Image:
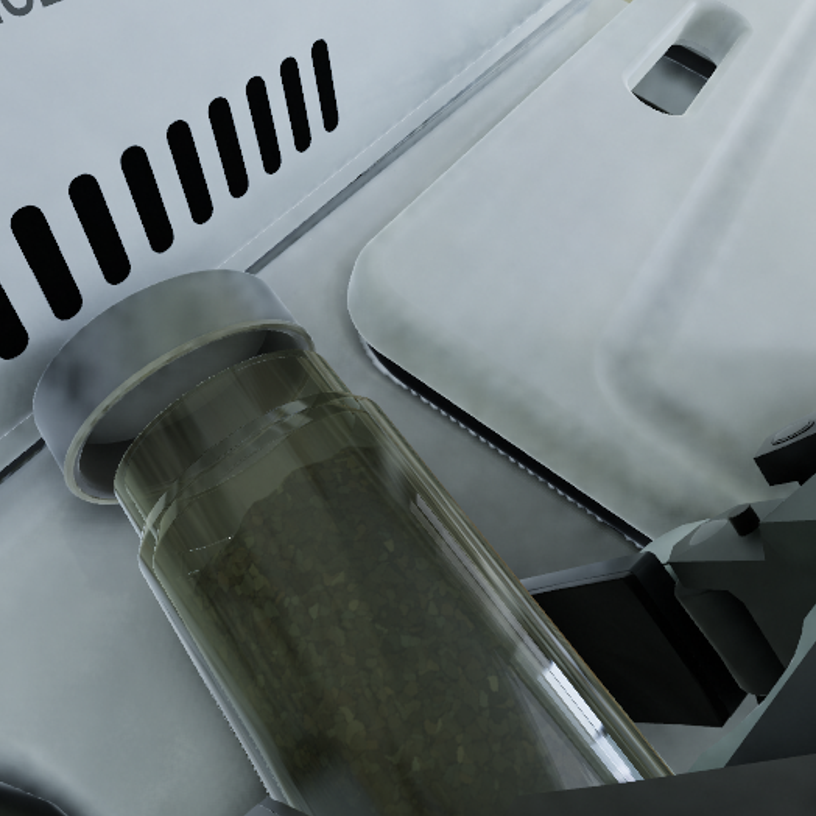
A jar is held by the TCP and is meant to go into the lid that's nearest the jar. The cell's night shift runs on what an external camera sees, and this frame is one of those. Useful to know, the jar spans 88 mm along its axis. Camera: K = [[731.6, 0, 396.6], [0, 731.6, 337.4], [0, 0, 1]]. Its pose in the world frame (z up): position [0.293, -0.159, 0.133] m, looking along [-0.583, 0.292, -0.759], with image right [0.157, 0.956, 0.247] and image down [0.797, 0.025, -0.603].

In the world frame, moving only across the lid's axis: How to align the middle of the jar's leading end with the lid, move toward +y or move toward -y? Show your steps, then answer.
Move to the right ≈ -2.5 mm, along [-0.46, 0.83, 0.32]
Move away from the viewer ≈ -1.5 mm, along [-0.16, 0.28, -0.95]
y: -2.5 × 0.83 + -1.5 × 0.28 = -2.5 mm
Answer: -y

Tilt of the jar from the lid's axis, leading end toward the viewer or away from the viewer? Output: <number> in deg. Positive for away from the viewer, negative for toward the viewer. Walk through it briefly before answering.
If it were straight, the jar would be seen about 67° from end-on
It's seen about 66° from end-on
Its rear end leans 67 - 66 = 1° toward the viewer, so its leading end points away from the viewer
Answer: 1

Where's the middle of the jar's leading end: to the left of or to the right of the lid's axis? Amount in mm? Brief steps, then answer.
Leading end at (228, 430), lid at (201, 417)
Gap along the axis ≈ 4.1 mm
Pushed straight in, it lands at (216, 412)
Its miss has a component of 15.3 px to the right
Scale that way ≈ 6.1 px/mm
Offset = 15.3 / 6.1 = 2.5 mm
Answer: 2.5 mm right

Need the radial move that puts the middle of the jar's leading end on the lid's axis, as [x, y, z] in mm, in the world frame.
[1.4, -2.5, 0.6]

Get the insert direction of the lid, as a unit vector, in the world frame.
[-0.87, -0.49, 0.01]

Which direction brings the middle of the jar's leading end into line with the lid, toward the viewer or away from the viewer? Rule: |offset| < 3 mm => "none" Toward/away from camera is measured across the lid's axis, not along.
none

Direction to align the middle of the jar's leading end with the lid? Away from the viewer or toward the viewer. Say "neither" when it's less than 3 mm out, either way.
neither

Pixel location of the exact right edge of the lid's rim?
(304, 350)

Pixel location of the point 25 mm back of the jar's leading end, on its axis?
(311, 550)

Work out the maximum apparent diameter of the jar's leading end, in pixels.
249

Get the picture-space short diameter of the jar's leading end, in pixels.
99

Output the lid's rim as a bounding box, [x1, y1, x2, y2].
[81, 332, 304, 496]

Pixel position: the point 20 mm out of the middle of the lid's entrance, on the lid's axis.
(264, 512)

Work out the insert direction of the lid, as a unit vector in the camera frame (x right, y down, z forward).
[-0.60, -0.71, 0.36]

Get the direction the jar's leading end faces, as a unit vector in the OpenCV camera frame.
[-0.60, -0.70, 0.38]

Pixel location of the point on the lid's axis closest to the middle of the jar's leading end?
(213, 436)
